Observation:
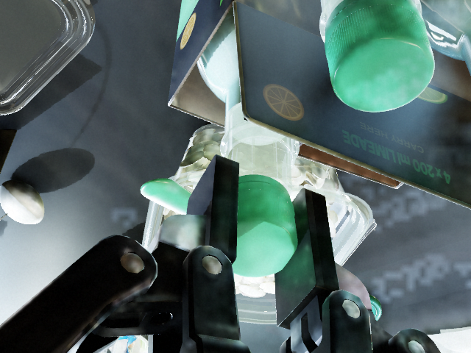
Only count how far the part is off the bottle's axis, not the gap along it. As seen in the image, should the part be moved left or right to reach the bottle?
Right
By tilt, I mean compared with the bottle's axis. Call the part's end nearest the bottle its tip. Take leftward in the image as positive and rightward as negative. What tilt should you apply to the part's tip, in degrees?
-2°
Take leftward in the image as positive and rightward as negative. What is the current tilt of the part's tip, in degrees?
2°
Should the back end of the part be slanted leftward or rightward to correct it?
It should be slanted leftward.
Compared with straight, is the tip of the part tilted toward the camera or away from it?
The tip is tilted 14° away from the camera.
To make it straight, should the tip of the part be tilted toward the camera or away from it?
The tip should be tilted 14° toward the camera.
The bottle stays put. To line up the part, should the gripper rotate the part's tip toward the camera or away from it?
Rotate the tip 14° toward the camera.
